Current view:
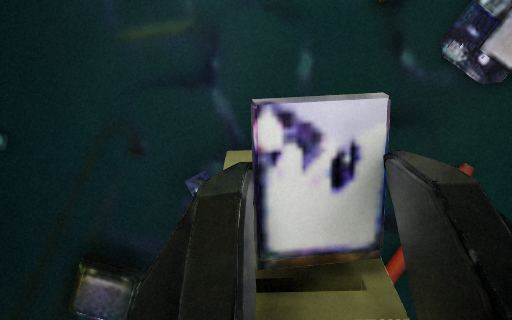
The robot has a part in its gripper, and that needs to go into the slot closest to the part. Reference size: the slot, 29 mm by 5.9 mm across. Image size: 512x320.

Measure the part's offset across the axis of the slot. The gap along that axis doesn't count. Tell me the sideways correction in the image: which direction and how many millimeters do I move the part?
Left, 4.0 mm
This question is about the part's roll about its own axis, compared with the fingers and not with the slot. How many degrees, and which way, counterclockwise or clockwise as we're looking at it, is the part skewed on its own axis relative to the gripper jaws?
9 degrees counterclockwise
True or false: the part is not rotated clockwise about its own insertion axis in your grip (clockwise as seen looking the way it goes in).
True
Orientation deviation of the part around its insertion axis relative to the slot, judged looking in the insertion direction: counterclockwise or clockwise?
counterclockwise
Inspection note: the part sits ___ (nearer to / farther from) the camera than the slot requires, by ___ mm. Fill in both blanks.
Nearer to, 0.7 mm
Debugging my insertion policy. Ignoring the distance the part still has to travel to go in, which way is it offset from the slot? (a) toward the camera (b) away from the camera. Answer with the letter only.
a
